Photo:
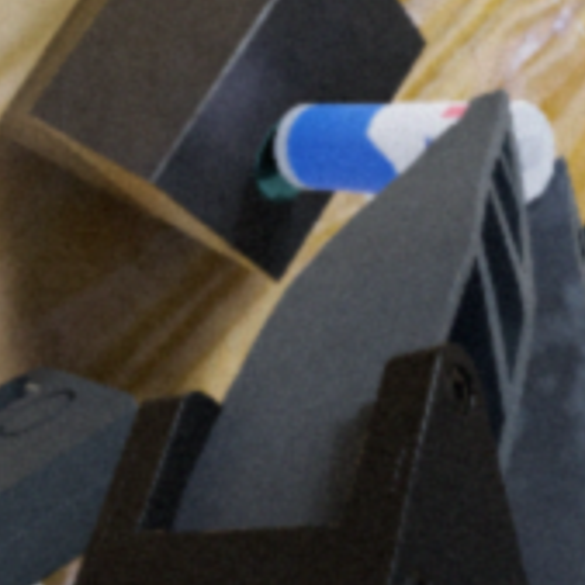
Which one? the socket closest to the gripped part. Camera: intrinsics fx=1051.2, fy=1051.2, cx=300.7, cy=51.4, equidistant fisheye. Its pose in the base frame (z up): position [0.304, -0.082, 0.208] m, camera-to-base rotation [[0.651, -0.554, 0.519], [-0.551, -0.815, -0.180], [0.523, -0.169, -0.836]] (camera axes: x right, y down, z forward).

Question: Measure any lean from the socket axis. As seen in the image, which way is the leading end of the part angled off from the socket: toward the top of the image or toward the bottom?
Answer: bottom
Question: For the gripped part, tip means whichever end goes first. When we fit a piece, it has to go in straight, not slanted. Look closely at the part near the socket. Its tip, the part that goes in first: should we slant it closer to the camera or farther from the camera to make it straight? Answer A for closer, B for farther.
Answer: A
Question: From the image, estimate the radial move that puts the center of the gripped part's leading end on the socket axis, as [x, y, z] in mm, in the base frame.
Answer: [0.9, -5.4, -3.2]
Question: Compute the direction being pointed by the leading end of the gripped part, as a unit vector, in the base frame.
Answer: [-0.02, 0.16, -0.99]
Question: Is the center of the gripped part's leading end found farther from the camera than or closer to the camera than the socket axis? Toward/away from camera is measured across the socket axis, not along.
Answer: closer
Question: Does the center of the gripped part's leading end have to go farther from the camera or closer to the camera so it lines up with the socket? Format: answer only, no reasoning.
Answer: farther
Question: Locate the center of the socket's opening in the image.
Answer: (289, 157)
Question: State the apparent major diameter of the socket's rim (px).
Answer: 89 px
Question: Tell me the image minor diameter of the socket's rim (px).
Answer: 54 px
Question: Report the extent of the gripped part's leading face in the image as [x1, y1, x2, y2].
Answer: [271, 104, 336, 188]
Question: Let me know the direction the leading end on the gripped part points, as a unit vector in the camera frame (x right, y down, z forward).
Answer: [-0.62, 0.05, 0.78]
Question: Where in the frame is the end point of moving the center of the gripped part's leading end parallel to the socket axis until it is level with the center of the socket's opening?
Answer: (278, 134)
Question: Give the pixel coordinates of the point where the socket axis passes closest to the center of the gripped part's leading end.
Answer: (315, 169)
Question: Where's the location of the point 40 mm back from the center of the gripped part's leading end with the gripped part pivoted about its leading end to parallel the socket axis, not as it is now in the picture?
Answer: (498, 230)
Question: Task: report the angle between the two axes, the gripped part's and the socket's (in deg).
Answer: 21°
